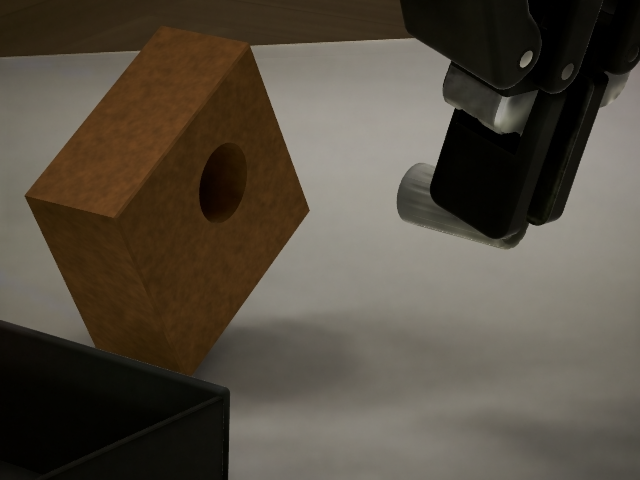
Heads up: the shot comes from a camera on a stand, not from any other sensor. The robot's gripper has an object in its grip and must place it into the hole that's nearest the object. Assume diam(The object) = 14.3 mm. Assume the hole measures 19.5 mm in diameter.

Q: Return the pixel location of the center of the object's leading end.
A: x=414, y=192
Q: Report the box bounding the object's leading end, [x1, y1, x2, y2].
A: [395, 162, 433, 222]
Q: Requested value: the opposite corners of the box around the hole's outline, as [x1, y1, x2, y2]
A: [199, 142, 247, 223]
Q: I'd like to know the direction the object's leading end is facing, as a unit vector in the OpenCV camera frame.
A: [-0.77, -0.24, 0.60]
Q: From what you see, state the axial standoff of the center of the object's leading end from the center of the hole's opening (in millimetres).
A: 45.7
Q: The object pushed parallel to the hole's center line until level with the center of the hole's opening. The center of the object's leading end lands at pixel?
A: x=251, y=155
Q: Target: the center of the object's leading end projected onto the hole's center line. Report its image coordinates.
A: x=388, y=221
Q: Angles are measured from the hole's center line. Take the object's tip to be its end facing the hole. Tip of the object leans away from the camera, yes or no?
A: Yes
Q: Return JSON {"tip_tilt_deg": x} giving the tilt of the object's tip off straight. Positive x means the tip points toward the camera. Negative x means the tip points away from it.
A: {"tip_tilt_deg": -6}
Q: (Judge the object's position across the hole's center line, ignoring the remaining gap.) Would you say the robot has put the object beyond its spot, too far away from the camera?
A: Yes
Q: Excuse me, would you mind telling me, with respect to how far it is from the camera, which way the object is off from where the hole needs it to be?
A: Too far from the camera
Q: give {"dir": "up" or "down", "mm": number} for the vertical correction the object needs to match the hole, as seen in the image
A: {"dir": "down", "mm": 7.8}
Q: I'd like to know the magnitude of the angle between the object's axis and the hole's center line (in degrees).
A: 7
